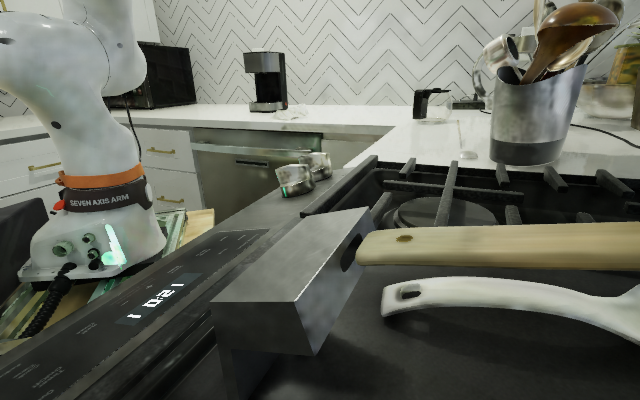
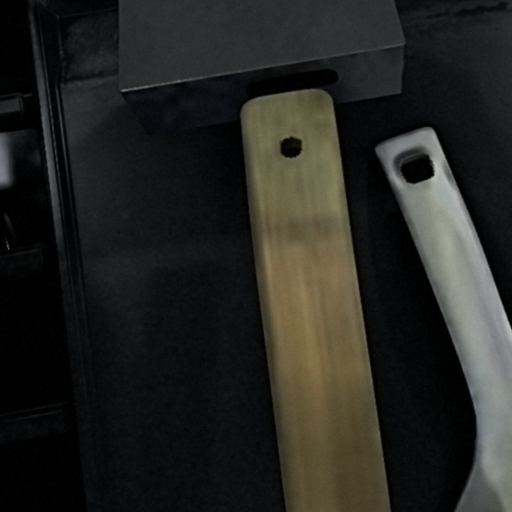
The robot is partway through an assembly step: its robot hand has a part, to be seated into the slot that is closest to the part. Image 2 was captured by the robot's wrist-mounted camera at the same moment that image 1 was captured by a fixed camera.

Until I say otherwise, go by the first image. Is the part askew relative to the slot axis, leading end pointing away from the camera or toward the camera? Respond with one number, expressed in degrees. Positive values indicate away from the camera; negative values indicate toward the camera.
-1

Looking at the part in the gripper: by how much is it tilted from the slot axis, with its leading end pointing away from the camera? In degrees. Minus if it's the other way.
-1

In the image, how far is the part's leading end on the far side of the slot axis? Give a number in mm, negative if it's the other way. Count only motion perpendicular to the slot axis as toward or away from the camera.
-3.2

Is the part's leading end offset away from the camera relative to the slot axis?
no

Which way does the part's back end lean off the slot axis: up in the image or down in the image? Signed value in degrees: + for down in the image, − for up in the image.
4

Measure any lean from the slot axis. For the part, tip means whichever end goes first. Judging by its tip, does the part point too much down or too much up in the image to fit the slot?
up

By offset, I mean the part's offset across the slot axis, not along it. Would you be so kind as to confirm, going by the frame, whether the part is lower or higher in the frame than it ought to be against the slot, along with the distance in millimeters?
Higher, 1.3 mm

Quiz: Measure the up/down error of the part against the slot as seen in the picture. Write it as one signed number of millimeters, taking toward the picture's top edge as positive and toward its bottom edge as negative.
+1.3 mm
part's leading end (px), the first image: [363, 247]
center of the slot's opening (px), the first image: [352, 251]
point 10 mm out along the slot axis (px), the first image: [373, 249]
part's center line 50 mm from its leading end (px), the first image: [496, 243]
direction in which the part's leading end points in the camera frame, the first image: [-0.87, 0.09, 0.49]
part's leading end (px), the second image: [285, 98]
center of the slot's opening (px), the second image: [291, 83]
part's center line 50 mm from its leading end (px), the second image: [308, 263]
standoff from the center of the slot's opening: 7.0 mm
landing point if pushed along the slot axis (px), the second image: [282, 78]
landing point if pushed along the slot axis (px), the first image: [348, 248]

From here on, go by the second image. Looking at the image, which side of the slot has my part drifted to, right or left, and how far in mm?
Left, 2.4 mm

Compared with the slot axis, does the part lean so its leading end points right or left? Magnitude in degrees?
right, 1°
